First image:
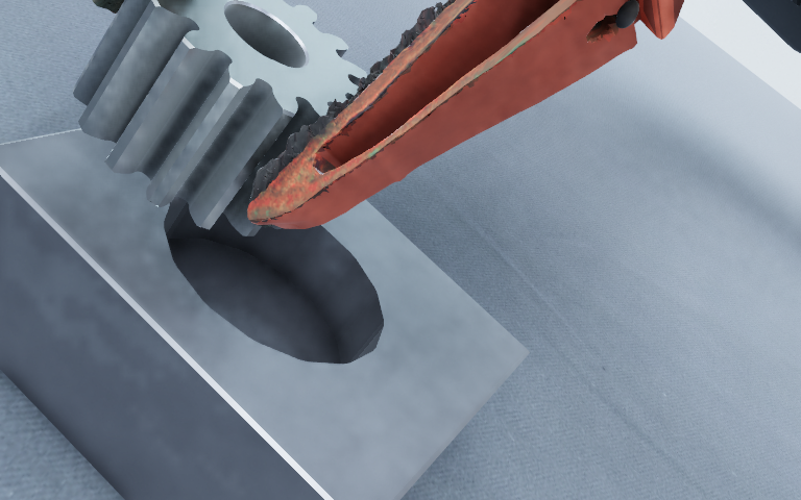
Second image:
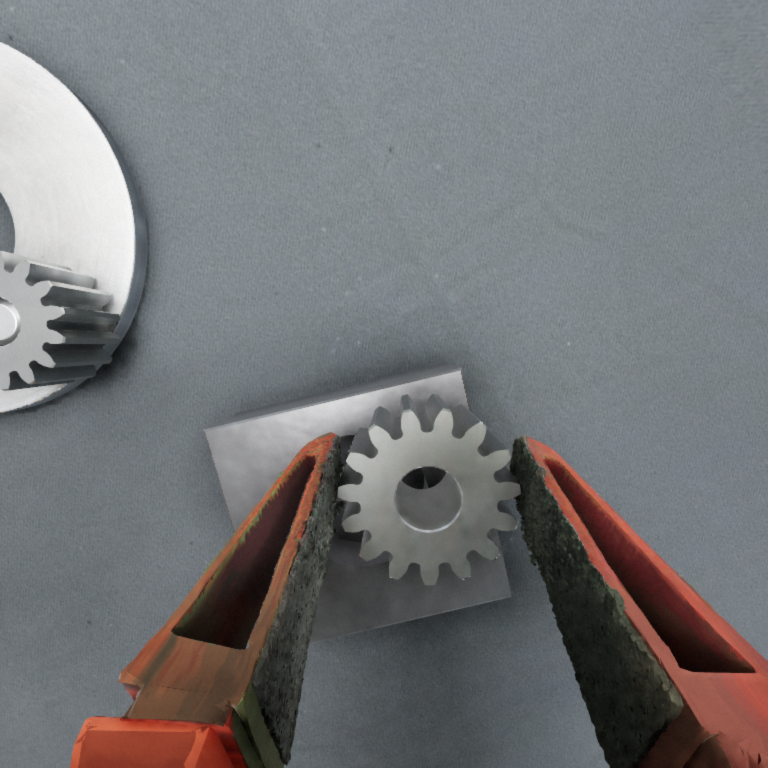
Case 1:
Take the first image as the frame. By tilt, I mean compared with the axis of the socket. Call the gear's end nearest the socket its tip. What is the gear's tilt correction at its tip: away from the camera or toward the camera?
The tip needs 2° toward the camera.

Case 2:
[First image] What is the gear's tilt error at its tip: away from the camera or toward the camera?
The tip is off by 2° away from the camera.

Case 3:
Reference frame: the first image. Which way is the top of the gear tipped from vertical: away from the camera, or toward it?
toward

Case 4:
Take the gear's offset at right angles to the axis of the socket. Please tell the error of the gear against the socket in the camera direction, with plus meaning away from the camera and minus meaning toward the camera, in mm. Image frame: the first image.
-4.2 mm

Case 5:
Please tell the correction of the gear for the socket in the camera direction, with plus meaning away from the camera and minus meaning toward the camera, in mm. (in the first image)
+4.2 mm

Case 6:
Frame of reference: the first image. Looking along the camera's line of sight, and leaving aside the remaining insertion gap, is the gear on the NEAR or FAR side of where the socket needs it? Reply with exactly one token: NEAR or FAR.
NEAR

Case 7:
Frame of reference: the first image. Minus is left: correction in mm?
25.0 mm

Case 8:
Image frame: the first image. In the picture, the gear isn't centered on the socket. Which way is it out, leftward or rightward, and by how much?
Leftward, 25.0 mm

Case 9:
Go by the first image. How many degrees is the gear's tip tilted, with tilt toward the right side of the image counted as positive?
-2°

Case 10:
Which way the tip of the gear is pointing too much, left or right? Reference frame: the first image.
It points too much to the left.
